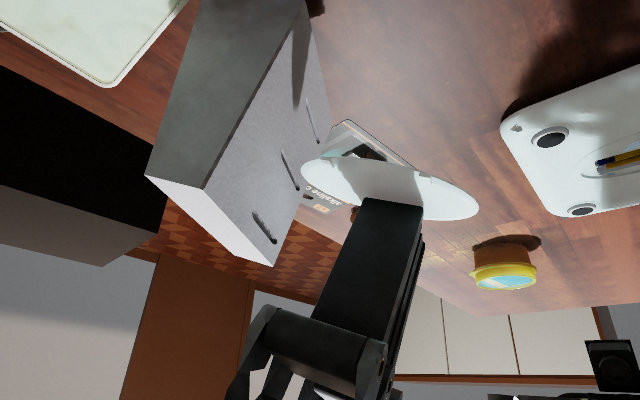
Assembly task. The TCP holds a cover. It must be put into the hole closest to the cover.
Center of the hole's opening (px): [290, 172]
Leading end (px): [302, 174]
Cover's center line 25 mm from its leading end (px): [358, 185]
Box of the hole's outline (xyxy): [281, 150, 299, 190]
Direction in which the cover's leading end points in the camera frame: [-0.89, -0.20, 0.41]

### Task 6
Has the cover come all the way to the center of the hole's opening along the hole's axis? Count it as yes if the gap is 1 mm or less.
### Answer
No
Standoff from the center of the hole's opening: 6.2 mm
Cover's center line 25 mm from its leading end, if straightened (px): [359, 186]

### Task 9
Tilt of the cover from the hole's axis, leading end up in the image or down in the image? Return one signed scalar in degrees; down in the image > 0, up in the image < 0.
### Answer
1.0

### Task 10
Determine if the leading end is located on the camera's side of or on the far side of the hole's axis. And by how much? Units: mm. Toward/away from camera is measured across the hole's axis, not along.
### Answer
2.1 mm to the camera's side

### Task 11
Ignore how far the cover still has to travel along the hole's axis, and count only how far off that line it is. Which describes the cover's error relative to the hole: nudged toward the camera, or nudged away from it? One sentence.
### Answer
It's nudged toward the camera.

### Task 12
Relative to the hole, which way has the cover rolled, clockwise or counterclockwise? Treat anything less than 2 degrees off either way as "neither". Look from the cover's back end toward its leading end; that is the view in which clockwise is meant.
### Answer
neither

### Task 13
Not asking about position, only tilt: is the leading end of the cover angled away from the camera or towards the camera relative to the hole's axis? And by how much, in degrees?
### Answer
6.1 degrees away

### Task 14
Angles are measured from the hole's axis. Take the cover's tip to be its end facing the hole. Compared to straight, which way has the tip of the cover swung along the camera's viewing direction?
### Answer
Away from the camera

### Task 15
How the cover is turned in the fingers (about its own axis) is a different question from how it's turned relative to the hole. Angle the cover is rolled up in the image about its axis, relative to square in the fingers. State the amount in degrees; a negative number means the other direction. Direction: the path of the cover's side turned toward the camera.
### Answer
-8.6
